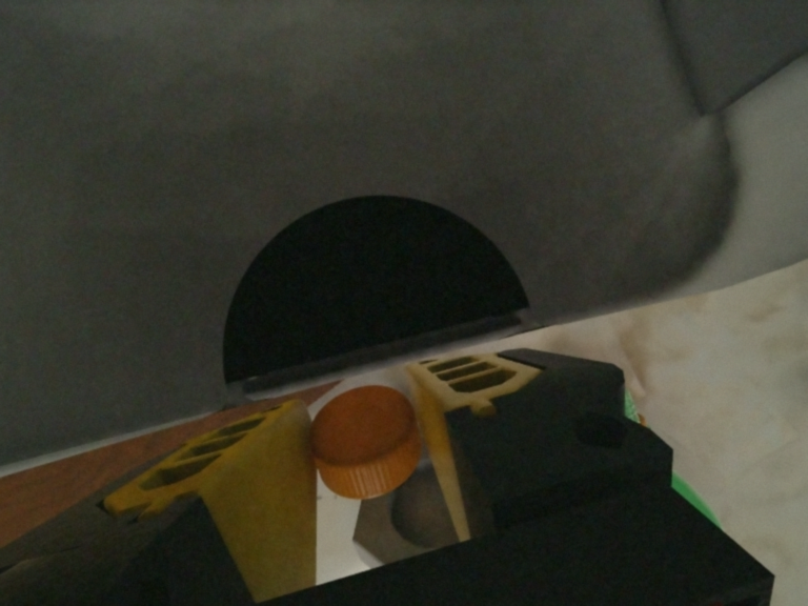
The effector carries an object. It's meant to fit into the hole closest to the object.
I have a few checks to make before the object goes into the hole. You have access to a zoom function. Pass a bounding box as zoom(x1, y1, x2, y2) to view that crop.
zoom(270, 296, 580, 606)
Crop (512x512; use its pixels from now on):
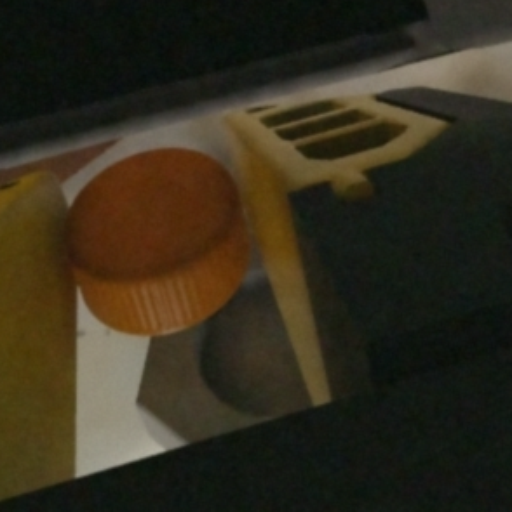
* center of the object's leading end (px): [165, 256]
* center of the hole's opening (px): [269, 334]
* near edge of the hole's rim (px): [293, 413]
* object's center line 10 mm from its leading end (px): [152, 215]
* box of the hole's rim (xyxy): [193, 267, 347, 417]
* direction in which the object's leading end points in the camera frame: [0.18, 0.87, 0.46]
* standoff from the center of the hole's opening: 33.4 mm
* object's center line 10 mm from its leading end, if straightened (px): [153, 218]
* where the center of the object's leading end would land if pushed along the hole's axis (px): [199, 362]

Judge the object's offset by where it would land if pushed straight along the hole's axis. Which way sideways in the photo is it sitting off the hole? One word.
left

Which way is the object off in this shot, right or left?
It's off to the left.

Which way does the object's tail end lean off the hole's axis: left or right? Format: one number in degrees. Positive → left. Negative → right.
0

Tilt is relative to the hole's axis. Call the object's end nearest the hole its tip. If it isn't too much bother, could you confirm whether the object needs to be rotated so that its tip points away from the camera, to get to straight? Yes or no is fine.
Yes

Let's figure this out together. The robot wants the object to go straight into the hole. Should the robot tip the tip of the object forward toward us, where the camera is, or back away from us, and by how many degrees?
Back away from us, 4 degrees.
